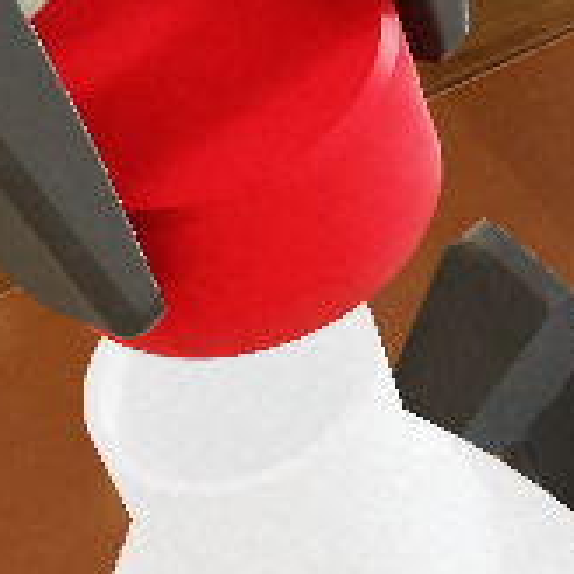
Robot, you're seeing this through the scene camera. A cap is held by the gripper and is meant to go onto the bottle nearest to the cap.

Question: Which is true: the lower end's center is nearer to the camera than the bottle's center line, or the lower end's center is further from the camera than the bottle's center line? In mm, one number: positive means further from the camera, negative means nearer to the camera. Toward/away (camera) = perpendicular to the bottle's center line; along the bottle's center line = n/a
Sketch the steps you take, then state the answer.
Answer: Lower end at (242, 201), bottle at (229, 369)
Gap along the axis ≈ 16.2 mm
Pushed straight on, it lands at (290, 333)
Its miss has a component of 12.2 px further from the camera
Scale that way ≈ 9.28 px/mm
Offset = 12.2 / 9.28 = 1.3 mm
Answer: 1.3

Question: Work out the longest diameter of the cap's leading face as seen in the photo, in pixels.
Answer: 409 px

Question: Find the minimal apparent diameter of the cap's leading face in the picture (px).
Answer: 288 px

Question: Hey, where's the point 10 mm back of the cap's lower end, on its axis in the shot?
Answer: (206, 110)

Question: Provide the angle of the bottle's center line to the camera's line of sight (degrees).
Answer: 41°

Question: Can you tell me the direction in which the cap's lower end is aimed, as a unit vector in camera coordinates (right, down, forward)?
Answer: [0.25, 0.62, 0.75]

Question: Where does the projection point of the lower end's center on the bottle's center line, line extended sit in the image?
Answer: (177, 239)

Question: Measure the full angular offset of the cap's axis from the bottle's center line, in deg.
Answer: 1°
